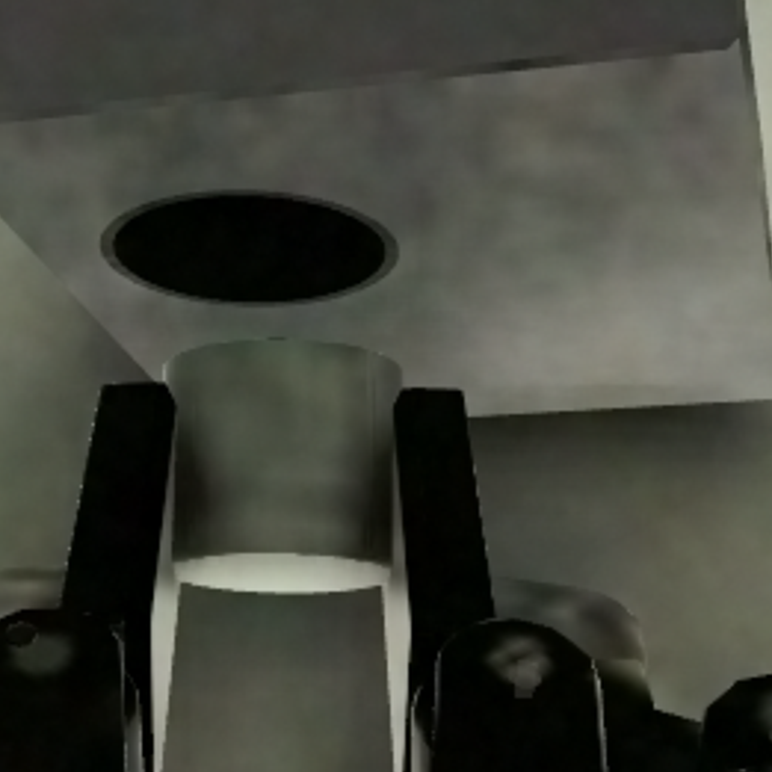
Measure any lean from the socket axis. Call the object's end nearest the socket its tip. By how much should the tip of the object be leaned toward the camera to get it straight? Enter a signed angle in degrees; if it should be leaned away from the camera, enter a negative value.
-4°
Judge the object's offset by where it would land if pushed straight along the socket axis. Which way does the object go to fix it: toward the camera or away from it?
Toward the camera, 16 mm.
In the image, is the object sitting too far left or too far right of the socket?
Right
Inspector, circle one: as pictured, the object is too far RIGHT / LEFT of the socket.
Right
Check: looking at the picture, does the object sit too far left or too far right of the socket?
Too far right
